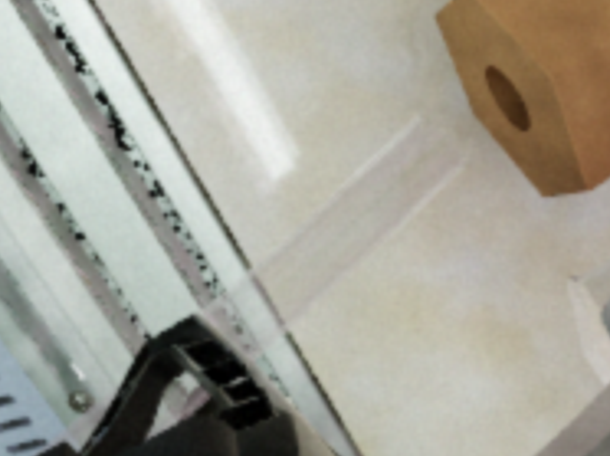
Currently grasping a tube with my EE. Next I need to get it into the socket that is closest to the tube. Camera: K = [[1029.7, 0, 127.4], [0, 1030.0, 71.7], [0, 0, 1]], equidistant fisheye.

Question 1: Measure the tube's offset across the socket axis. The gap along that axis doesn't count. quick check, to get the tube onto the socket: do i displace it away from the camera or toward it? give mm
toward the camera, 3.3 mm
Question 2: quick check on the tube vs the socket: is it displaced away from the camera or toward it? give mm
away from the camera, 3.3 mm
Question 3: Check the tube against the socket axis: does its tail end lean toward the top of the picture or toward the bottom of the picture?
down
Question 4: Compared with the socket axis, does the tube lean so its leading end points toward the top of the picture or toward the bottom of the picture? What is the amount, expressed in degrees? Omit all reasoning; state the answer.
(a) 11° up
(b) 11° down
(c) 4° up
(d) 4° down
a
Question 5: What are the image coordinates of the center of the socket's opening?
(507, 98)
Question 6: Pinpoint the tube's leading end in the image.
(440, 141)
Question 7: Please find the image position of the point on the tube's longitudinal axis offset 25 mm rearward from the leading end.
(356, 221)
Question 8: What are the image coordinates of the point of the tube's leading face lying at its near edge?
(448, 136)
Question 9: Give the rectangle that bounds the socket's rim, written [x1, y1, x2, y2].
[485, 65, 530, 131]
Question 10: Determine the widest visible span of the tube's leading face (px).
71 px
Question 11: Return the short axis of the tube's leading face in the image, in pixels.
18 px
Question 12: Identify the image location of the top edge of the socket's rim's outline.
(487, 66)
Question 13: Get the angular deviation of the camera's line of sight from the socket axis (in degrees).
71°
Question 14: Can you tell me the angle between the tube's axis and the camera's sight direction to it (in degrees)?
75°
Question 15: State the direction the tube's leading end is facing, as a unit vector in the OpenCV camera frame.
[0.75, -0.65, 0.08]
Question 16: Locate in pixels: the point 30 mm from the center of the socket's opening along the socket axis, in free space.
(392, 172)
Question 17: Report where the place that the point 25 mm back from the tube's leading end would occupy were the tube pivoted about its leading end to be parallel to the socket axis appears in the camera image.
(342, 202)
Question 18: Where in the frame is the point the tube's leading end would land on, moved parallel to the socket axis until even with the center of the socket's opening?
(503, 101)
